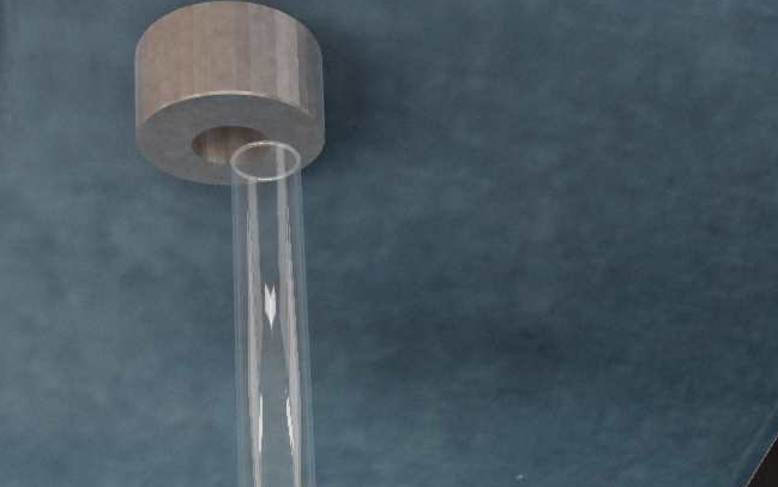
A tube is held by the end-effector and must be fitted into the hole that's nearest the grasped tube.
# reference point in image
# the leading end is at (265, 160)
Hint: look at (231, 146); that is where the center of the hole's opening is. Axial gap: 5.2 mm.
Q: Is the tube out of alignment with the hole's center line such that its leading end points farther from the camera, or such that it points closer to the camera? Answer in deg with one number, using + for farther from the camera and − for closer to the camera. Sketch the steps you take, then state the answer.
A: Leading end at (265, 160)
50 mm back along its center line: (271, 327)
If it were straight, that would be at (270, 331)
The difference has a component of 3.2 px closer to the camera
At about 0.66 px/mm, that's 3.2 / 0.66 = 4.8 mm
Its back end leans asin(4.8 / 50) = 6° that way, so its leading end points farther from the camera
=> +6
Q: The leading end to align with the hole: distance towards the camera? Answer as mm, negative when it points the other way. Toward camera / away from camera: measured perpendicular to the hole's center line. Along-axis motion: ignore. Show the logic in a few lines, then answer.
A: Leading end at (265, 160), hole at (231, 146)
Gap along the axis ≈ 5.2 mm
Pushed straight in, it lands at (264, 142)
Its miss has a component of 3.2 px closer to the camera
Scale that way ≈ 1.68 px/mm
Offset = 3.2 / 1.68 = 1.9 mm
=> -1.9
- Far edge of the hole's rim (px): (233, 164)
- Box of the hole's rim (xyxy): [191, 125, 271, 164]
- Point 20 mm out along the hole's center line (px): (233, 212)
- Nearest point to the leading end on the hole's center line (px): (231, 163)
